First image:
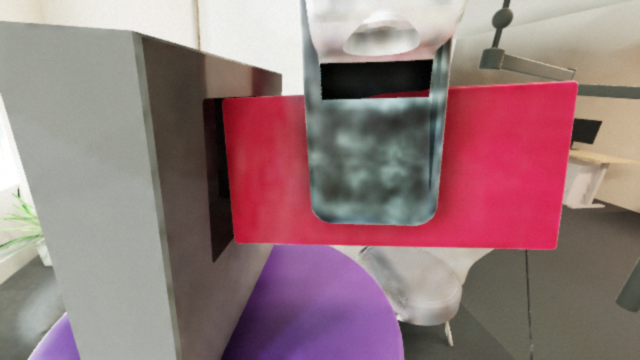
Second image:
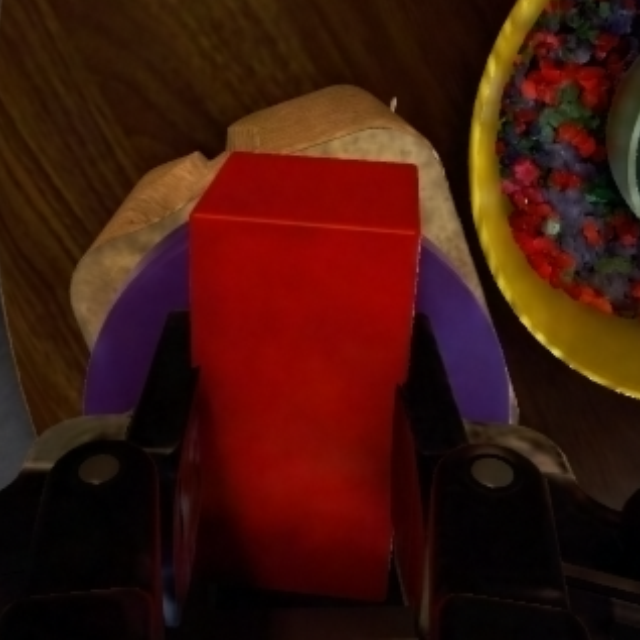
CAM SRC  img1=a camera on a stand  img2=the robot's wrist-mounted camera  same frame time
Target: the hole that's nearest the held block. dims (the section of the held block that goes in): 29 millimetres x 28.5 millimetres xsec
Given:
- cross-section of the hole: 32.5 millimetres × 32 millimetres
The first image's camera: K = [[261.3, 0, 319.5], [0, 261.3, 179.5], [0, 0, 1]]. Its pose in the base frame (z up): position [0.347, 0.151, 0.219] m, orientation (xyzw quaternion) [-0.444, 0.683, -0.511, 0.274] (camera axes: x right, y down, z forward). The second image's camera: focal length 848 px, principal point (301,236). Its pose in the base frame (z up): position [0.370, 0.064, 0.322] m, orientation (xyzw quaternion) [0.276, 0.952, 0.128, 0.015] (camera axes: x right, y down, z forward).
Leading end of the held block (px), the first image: (254,165)
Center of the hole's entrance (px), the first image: (241,166)
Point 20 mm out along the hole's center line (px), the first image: (324,175)
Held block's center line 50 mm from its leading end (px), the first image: (471,162)
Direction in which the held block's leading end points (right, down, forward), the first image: [-0.99, 0.01, 0.13]
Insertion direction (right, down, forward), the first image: [-0.99, -0.11, 0.06]
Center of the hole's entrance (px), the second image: (311,542)
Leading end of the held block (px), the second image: (299,528)
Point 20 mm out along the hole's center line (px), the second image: (313,431)
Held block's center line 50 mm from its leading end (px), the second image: (313,246)
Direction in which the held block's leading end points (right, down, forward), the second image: [-0.04, 0.93, 0.37]
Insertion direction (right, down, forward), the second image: [-0.01, 0.97, 0.25]
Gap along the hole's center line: 2.5 mm
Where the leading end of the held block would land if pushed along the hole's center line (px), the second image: (299,542)
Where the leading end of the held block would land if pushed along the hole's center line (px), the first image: (244,164)
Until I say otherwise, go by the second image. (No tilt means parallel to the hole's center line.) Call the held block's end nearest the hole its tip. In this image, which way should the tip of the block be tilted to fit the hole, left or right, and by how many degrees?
Right, 2 degrees
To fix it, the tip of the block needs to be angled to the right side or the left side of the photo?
It needs to be angled to the right side.
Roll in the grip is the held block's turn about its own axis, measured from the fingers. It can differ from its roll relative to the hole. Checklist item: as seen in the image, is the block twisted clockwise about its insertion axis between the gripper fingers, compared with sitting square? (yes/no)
Yes
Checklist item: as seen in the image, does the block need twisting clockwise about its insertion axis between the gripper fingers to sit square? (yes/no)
No
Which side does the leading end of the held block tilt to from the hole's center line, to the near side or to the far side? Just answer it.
Far side
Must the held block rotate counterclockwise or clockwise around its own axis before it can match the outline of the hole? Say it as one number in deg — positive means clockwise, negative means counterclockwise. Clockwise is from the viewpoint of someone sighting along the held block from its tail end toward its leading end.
-8
